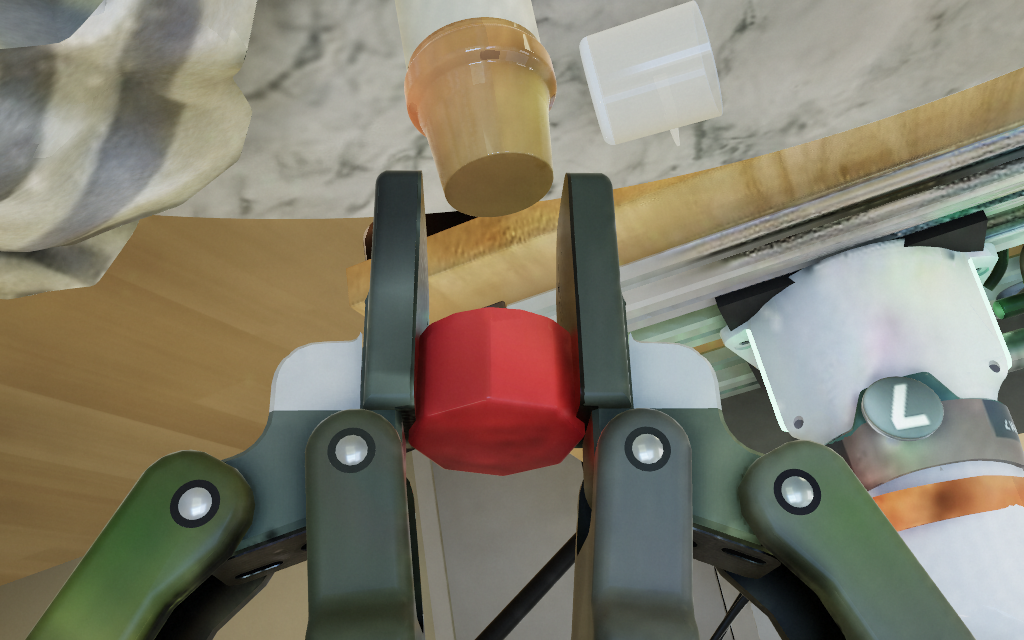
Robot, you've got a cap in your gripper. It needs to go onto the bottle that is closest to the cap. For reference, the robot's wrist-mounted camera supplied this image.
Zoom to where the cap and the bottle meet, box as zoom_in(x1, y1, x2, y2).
zoom_in(250, 80, 720, 550)
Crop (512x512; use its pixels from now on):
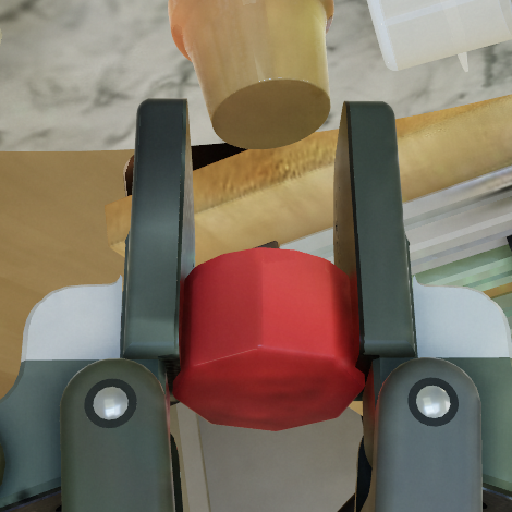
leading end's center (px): (267,296)
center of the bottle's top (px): (271,116)
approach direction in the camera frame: [-0.17, -0.88, 0.44]
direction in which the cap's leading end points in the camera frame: [-0.02, -0.83, 0.56]
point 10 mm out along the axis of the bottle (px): (282,172)
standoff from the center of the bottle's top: 29.8 mm
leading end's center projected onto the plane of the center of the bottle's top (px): (234,115)
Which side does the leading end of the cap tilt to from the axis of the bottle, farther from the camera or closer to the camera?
farther
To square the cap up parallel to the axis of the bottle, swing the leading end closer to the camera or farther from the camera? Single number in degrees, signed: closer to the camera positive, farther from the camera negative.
8
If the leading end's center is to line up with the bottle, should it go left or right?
right
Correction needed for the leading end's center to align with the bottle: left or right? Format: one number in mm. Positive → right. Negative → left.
5.4
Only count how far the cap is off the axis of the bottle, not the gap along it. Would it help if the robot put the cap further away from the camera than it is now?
Yes
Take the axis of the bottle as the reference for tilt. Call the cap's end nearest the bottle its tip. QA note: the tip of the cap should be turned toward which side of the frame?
Left
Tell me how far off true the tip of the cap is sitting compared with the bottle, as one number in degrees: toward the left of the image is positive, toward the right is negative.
-8°
